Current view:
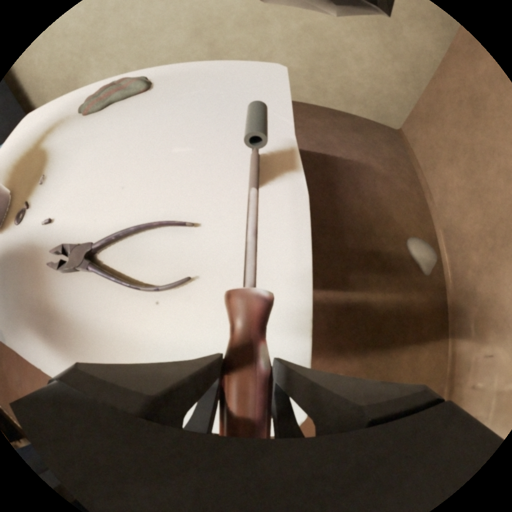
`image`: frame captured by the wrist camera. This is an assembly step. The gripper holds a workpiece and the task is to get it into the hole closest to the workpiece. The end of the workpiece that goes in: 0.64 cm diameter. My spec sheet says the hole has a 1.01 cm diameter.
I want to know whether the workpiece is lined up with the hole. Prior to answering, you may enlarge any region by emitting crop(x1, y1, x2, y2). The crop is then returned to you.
crop(210, 100, 310, 200)
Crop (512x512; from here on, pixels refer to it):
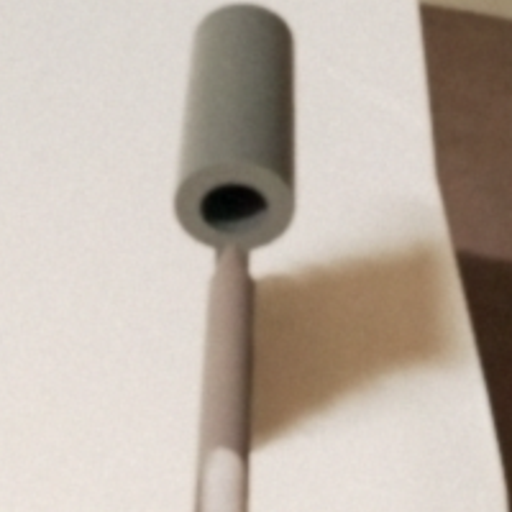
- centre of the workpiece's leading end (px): [233, 248]
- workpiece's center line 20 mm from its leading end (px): [228, 348]
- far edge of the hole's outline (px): [233, 234]
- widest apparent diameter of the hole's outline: 70 px
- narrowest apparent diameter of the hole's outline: 51 px
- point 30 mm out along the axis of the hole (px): [226, 353]
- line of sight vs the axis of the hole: 40°
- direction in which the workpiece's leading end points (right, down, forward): [0.03, -0.93, 0.36]

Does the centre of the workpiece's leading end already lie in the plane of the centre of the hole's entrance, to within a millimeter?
no
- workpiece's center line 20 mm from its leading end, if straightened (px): [227, 352]
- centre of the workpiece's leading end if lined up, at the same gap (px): [231, 267]
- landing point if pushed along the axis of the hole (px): [236, 190]

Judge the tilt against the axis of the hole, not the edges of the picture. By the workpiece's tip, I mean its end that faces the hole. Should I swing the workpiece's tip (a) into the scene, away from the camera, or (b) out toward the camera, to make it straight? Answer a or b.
b

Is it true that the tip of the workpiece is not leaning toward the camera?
Yes

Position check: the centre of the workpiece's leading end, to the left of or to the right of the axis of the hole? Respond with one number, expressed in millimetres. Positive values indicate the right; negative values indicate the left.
0.1

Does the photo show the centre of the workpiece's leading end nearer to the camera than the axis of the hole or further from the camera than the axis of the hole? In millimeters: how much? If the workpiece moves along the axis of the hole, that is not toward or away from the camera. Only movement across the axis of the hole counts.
3.7 mm nearer

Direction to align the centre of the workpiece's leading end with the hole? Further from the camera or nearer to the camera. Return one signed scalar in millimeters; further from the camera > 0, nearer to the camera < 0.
3.7
